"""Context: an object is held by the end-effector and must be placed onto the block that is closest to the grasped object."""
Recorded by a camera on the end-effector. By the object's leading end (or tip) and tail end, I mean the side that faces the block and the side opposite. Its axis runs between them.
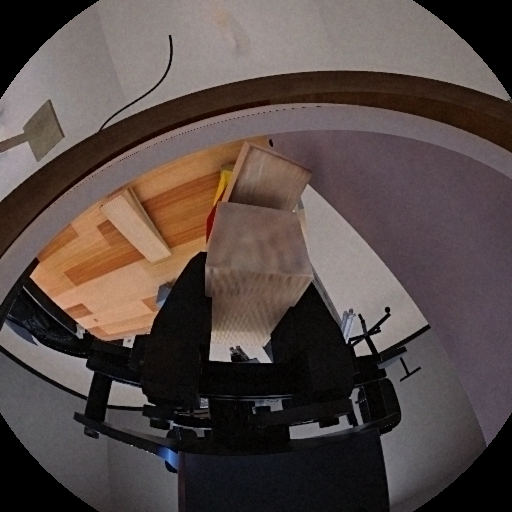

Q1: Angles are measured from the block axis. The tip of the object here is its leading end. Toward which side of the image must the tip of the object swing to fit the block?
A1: Left
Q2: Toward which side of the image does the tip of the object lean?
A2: Right
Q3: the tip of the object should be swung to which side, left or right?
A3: left
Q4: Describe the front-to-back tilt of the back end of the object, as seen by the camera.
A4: Leaning away from the camera
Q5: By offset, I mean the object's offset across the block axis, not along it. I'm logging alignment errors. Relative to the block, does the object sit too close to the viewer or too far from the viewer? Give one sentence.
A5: It sits too far from the viewer.
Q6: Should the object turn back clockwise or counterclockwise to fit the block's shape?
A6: clockwise
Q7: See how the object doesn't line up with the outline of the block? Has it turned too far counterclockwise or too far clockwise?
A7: counterclockwise
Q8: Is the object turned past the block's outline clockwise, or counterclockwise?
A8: counterclockwise
